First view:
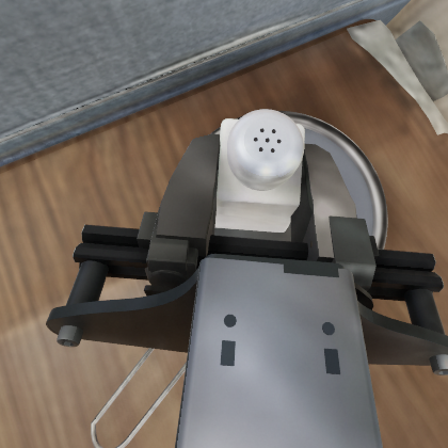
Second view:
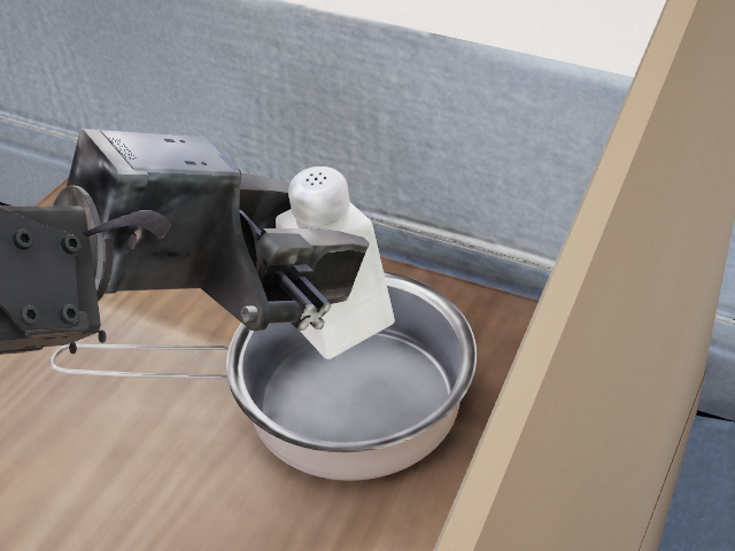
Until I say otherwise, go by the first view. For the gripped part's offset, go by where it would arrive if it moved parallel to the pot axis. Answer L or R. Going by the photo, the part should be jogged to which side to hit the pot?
R
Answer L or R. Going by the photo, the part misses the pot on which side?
L
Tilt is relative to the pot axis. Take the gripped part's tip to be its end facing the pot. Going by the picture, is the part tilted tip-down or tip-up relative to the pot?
tip-up
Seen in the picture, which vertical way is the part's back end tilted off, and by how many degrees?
Down, 3°
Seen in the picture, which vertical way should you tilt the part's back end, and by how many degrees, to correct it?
Up, 3°
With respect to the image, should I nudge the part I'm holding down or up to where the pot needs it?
down
